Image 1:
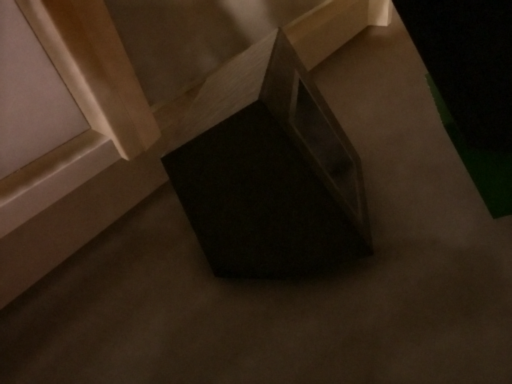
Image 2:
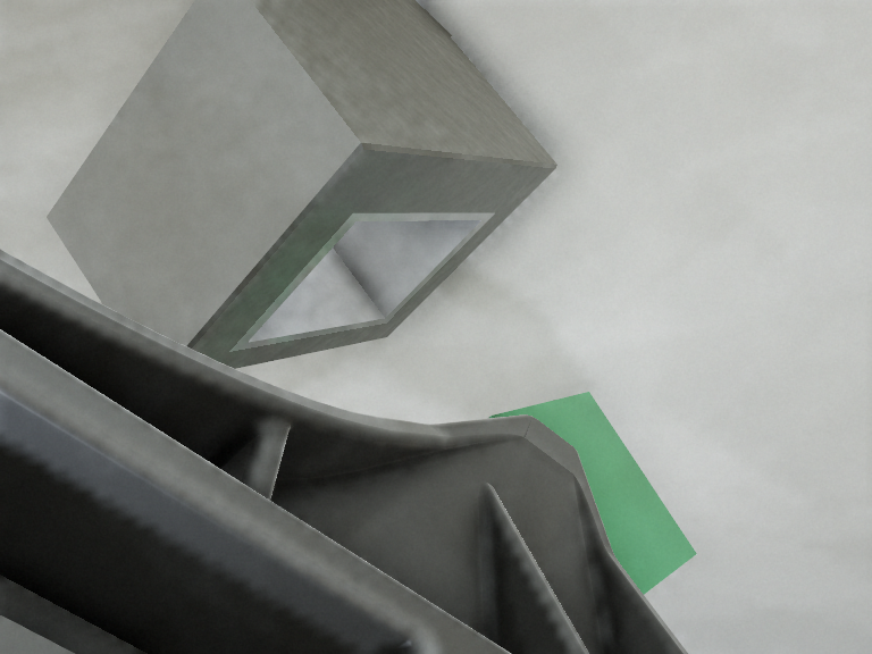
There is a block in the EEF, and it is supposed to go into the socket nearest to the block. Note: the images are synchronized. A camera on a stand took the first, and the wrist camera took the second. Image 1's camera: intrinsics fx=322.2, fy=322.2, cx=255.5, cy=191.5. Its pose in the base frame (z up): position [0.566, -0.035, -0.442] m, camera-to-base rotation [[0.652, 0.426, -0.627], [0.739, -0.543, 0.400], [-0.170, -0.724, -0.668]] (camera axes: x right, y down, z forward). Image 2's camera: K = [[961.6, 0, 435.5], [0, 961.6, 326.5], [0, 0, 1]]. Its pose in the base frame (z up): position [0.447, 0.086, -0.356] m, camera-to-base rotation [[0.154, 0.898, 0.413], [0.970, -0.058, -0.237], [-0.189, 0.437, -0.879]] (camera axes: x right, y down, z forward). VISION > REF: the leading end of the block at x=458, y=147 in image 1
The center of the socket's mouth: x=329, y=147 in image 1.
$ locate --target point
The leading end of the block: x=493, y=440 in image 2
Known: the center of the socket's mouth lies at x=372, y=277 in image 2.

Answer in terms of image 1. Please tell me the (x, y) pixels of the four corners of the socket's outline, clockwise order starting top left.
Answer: x=299, y=77, x=353, y=163, x=359, y=217, x=294, y=124

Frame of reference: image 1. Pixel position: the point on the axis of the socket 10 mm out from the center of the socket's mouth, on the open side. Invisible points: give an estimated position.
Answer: x=357, y=134

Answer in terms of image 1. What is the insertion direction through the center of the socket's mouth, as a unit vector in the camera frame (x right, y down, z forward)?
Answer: [-0.80, 0.34, 0.49]

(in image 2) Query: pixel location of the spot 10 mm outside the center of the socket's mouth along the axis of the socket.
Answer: x=405, y=320

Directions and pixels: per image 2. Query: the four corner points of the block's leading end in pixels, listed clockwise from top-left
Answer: x=386, y=496, x=491, y=415, x=589, y=391, x=495, y=460

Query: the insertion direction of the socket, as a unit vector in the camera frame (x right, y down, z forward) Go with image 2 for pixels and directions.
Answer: [-0.58, -0.77, 0.24]

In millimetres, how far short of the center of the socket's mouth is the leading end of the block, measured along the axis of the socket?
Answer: 34.2 mm

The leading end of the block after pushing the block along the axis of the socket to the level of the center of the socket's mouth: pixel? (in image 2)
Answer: x=387, y=298

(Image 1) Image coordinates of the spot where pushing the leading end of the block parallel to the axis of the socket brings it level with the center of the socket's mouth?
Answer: x=348, y=188

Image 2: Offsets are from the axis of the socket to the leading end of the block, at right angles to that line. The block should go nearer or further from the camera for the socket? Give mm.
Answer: Nearer, 15.4 mm.

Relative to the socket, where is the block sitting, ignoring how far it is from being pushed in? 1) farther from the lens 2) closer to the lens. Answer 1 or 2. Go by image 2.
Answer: 1

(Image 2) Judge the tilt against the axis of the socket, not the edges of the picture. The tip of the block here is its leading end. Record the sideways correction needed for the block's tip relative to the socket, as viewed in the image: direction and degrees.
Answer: Left, 4.9°

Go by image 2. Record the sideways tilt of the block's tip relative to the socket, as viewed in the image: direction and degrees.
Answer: Right, 4.9°

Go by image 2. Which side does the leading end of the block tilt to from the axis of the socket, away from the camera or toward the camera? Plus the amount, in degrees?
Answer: away, 2.4°

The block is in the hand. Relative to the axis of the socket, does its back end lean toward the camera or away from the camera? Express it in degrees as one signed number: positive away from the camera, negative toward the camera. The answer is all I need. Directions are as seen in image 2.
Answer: -2.4

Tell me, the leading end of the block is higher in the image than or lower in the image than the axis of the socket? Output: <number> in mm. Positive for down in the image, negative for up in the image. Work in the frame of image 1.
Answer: 15.3

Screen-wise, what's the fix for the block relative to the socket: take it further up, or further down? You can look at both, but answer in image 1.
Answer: Take it further up on the screen.
